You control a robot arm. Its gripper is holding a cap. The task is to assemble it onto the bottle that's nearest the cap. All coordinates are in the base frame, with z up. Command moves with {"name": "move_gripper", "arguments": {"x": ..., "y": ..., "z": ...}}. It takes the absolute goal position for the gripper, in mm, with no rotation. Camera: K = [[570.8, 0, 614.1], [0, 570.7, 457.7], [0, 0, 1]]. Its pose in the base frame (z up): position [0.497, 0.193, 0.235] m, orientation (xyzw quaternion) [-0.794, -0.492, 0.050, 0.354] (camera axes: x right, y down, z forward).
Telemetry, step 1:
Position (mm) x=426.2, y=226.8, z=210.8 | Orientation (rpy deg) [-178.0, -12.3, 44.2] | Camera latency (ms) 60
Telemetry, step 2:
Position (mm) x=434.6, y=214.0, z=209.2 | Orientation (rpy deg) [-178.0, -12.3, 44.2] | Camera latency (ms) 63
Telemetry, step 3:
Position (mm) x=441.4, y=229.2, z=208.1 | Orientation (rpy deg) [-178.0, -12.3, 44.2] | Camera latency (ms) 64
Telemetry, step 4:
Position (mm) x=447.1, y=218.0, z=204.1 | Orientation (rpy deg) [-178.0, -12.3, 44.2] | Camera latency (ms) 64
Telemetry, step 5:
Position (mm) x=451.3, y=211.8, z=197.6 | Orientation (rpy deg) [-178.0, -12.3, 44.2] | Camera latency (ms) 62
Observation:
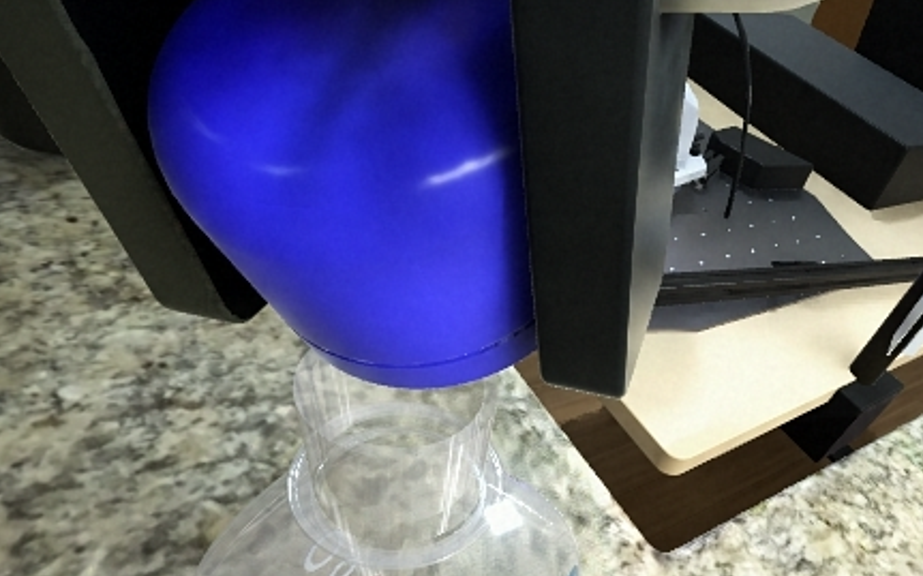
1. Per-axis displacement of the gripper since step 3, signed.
x=9.9, y=-17.4, z=-10.5

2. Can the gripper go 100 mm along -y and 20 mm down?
{"name": "move_gripper", "arguments": {"x": 451.3, "y": 111.8, "z": 177.6}}

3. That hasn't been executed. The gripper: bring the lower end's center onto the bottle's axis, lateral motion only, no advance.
{"name": "move_gripper", "arguments": {"x": 445.2, "y": 209.9, "z": 197.6}}
